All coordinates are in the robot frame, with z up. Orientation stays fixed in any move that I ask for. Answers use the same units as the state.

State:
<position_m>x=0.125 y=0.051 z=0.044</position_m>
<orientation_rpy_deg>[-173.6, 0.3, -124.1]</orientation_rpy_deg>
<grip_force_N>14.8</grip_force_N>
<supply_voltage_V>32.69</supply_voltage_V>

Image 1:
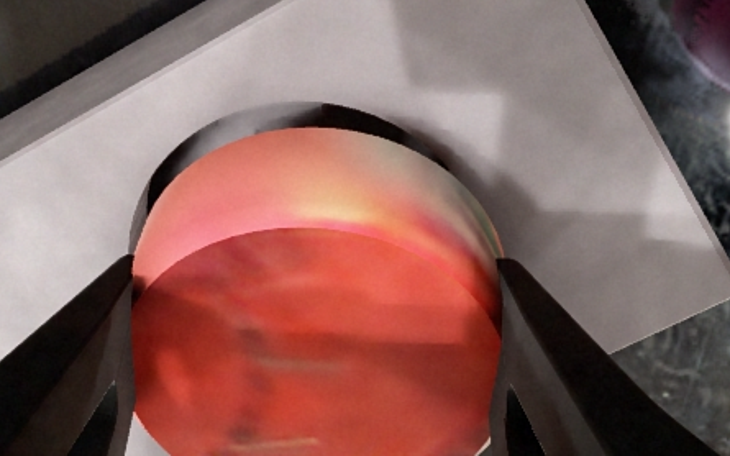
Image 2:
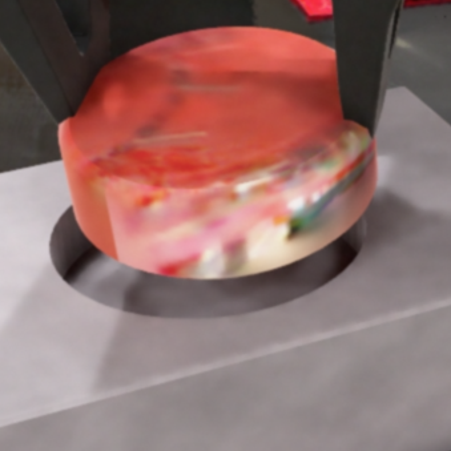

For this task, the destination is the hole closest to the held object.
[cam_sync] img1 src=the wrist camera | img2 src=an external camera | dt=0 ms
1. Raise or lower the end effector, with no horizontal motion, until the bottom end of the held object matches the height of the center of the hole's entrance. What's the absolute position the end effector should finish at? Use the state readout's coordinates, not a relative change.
x=0.125 y=0.051 z=0.038

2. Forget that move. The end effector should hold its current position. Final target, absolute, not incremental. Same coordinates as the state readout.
x=0.125 y=0.051 z=0.044
